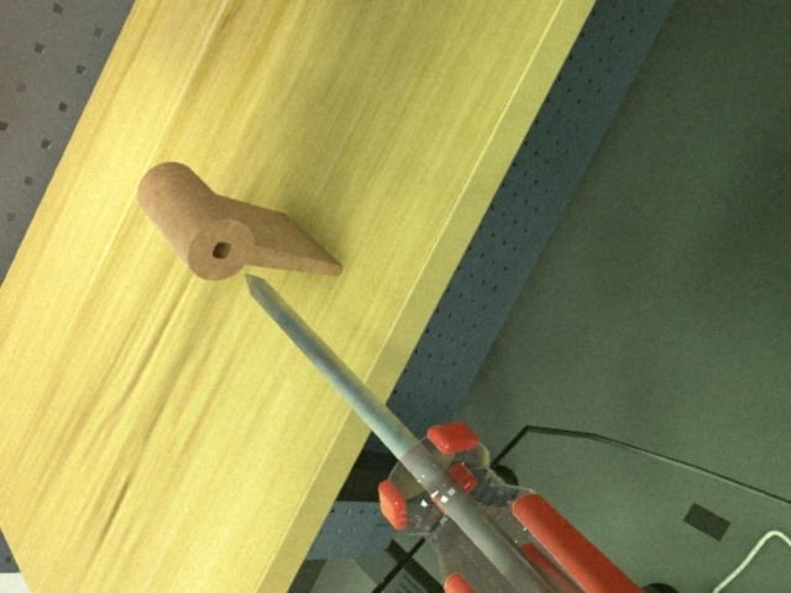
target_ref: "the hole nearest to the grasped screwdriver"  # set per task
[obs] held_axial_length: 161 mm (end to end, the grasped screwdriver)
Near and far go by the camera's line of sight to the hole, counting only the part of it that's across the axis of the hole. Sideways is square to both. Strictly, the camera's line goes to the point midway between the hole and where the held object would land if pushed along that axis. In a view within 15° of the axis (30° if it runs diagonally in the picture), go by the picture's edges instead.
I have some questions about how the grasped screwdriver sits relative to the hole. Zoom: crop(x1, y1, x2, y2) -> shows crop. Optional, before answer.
crop(180, 190, 310, 320)
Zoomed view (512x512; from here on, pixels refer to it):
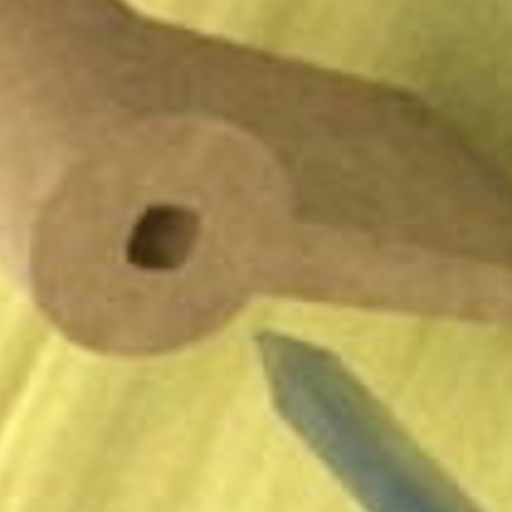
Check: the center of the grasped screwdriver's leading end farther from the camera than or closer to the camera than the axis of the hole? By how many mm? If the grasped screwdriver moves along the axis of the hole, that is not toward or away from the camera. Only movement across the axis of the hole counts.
closer, 3 mm
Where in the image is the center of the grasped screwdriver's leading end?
(262, 336)
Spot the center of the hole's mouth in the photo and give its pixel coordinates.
(163, 238)
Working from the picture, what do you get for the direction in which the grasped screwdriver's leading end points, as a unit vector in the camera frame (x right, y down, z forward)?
[-0.59, -0.51, 0.63]
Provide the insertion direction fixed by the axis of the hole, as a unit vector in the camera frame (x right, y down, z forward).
[-0.58, -0.51, 0.63]
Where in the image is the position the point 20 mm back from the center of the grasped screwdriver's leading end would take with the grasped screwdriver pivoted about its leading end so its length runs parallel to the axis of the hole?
(397, 486)
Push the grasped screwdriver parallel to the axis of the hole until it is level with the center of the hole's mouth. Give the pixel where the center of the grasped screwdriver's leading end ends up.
(150, 212)
